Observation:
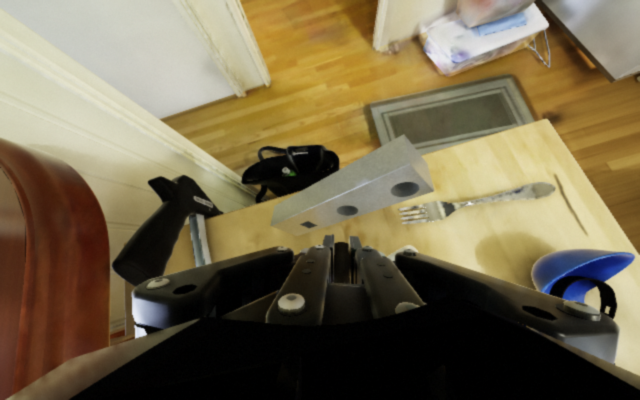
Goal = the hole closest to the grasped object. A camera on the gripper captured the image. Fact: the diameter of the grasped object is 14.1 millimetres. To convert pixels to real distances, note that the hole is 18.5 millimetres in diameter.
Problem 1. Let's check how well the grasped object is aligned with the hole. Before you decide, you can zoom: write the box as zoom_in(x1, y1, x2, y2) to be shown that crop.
zoom_in(270, 170, 390, 290)
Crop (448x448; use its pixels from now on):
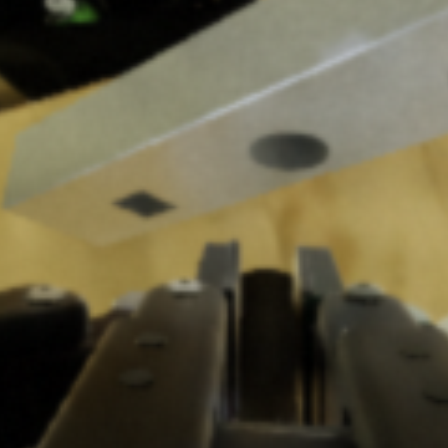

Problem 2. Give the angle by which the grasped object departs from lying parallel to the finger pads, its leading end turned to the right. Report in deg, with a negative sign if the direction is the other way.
0

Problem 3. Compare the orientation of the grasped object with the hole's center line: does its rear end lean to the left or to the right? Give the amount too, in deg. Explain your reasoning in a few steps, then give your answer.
Leading end at (267, 282)
20 mm back along its center line: (266, 378)
If it were straight, that would be at (264, 385)
The difference has a component of 1.4 px to the right
At about 5.36 px/mm, that's 1.4 / 5.36 = 0.3 mm
Its rear end leans asin(0.3 / 20) = 1° that way, so its leading end points to the left
So: Right, 1 degree

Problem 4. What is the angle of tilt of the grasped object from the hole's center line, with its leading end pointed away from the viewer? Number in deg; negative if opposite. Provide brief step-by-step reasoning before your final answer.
If it were straight, the grasped object would be seen about 72° from end-on
It's seen about 60° from end-on
Its rear end leans 72 - 60 = 12° toward the viewer, so its leading end points away from the viewer
So: 12

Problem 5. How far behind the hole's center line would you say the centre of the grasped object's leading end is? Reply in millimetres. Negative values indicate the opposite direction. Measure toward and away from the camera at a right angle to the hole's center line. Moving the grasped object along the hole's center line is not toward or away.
-2.7
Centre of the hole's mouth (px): (288, 152)
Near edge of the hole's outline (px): (289, 132)
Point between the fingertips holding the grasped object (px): (266, 298)
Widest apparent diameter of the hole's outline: 82 px
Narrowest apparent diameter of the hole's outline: 38 px
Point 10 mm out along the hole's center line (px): (288, 192)
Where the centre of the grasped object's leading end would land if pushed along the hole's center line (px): (269, 146)
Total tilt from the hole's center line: 12 degrees
